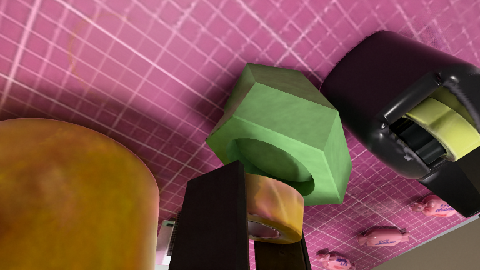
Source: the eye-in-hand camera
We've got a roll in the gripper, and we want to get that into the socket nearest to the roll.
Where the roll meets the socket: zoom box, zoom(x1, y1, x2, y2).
zoom(180, 60, 390, 270)
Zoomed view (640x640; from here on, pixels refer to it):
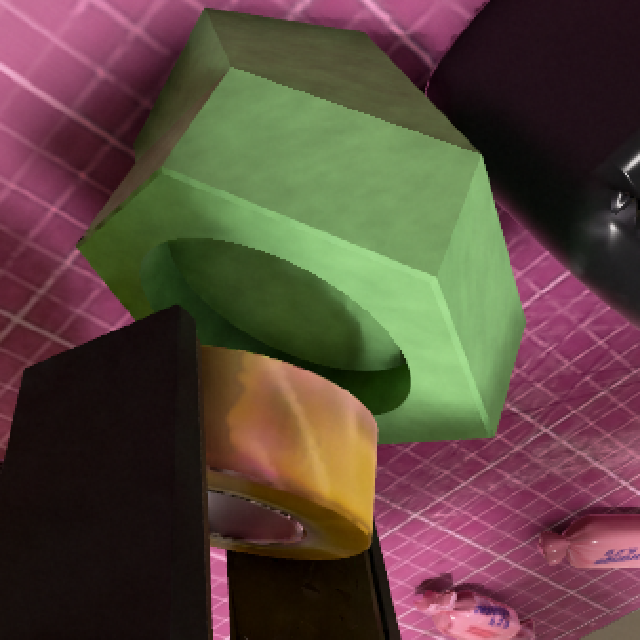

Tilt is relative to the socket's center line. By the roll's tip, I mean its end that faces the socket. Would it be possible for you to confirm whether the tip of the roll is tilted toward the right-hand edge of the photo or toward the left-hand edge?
It is tilted toward the left-hand edge.

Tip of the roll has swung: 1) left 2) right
1

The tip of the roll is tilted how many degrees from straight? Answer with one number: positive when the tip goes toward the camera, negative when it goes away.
-2°

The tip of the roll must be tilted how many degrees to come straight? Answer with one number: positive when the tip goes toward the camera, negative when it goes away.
+2°

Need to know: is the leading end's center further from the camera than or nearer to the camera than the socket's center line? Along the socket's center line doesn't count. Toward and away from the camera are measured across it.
further

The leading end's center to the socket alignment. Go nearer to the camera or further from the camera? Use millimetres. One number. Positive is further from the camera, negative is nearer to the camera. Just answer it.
-4.5

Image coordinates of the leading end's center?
[229, 410]

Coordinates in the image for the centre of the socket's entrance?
[265, 335]

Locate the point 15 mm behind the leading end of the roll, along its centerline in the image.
[211, 508]

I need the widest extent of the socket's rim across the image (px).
298 px

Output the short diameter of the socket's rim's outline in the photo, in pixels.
130 px

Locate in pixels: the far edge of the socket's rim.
[241, 383]

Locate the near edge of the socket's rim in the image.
[299, 266]

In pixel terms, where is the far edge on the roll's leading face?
[210, 450]

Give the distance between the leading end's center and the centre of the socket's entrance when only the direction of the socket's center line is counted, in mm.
12.2 mm

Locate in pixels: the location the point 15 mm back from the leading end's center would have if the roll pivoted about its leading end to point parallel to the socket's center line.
[185, 498]

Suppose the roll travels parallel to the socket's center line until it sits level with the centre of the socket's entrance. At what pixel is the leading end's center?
[261, 346]
